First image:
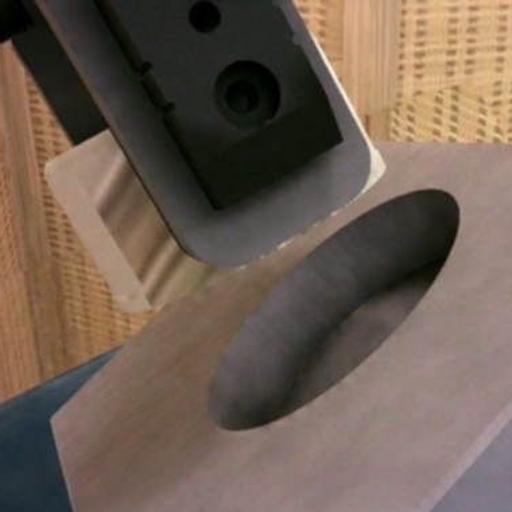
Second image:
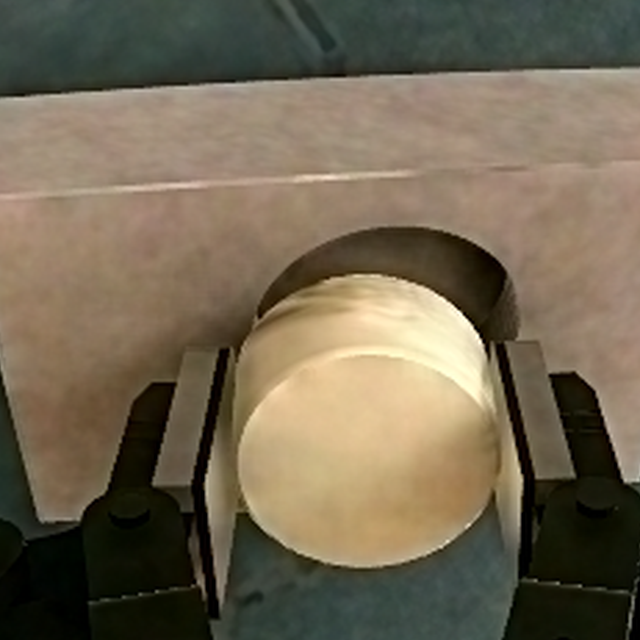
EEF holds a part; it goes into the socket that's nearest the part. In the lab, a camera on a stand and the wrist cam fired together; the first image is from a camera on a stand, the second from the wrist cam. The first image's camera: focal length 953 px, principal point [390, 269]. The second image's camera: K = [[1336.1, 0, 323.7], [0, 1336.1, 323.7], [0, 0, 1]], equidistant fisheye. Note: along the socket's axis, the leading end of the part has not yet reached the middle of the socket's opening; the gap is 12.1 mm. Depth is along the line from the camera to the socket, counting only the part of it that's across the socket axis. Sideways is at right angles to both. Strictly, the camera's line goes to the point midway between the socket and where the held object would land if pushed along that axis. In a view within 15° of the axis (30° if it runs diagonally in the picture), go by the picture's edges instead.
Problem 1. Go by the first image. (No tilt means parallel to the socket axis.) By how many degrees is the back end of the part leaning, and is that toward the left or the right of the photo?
14°, toward the right.

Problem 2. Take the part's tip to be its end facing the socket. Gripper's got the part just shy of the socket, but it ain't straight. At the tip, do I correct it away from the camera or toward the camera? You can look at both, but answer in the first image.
Away

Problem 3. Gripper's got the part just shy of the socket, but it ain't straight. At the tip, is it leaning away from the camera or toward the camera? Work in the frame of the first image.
Toward

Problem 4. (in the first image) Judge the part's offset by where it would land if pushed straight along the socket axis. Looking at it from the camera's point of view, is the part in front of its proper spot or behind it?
behind

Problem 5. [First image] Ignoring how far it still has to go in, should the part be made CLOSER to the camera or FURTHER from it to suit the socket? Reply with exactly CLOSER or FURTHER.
CLOSER
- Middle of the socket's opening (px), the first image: [328, 301]
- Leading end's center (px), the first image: [254, 233]
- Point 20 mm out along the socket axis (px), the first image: [223, 190]
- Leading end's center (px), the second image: [362, 390]
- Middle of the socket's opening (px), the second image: [388, 331]
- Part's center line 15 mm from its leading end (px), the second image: [366, 446]
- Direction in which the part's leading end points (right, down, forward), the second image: [-0.01, -0.48, 0.87]
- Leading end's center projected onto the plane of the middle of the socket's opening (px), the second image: [354, 334]
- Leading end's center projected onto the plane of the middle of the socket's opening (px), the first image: [314, 297]
